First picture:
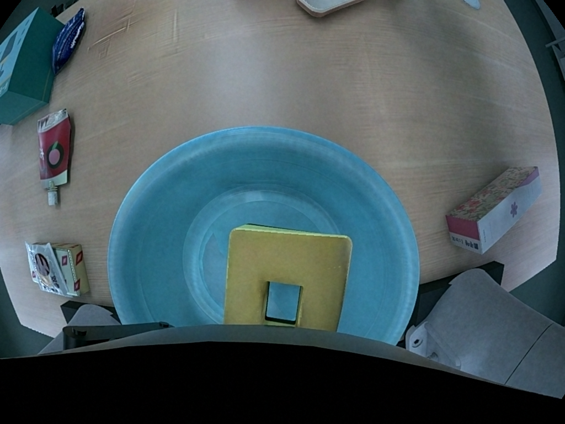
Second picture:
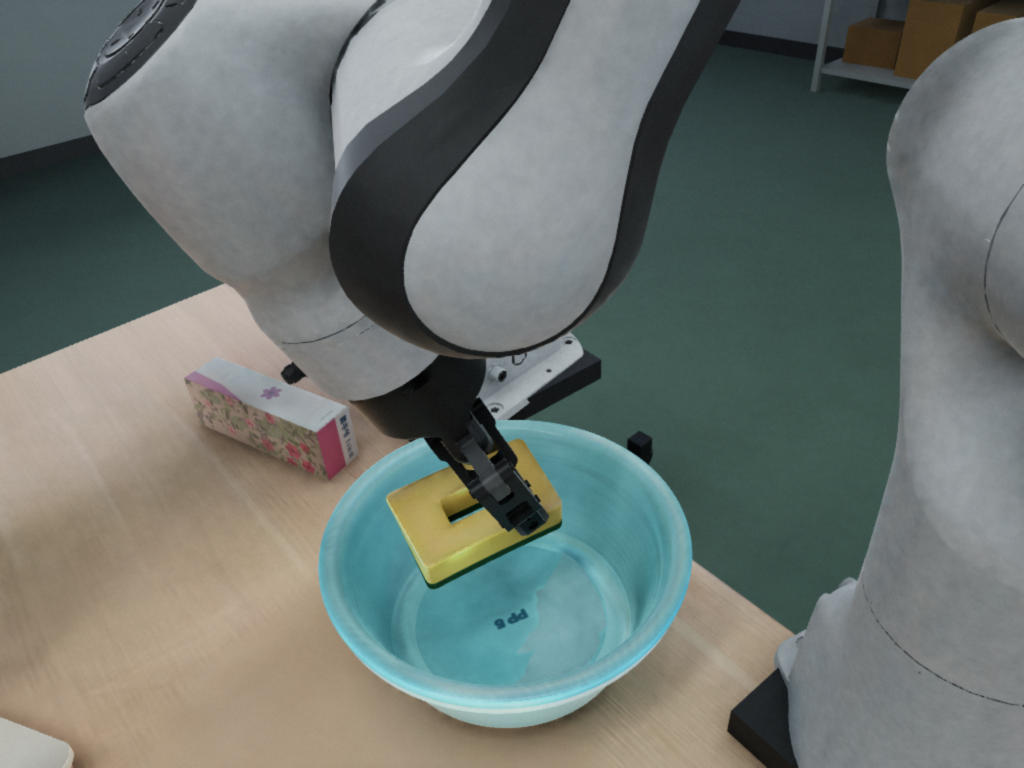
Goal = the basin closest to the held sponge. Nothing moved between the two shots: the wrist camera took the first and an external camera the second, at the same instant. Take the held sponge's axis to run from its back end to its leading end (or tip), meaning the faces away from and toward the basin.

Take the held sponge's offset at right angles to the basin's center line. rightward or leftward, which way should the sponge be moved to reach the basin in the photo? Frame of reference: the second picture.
rightward

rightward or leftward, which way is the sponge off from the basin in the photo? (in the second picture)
leftward

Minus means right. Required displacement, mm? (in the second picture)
-16 mm

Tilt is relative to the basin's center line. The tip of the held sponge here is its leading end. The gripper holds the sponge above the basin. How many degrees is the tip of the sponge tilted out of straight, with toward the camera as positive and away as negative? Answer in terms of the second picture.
-9°

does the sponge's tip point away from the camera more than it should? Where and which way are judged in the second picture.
yes

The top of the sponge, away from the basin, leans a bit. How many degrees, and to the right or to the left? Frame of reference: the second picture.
3° to the left

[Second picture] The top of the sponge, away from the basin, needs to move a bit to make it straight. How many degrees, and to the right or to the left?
3° to the right

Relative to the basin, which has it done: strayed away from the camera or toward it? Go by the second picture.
away
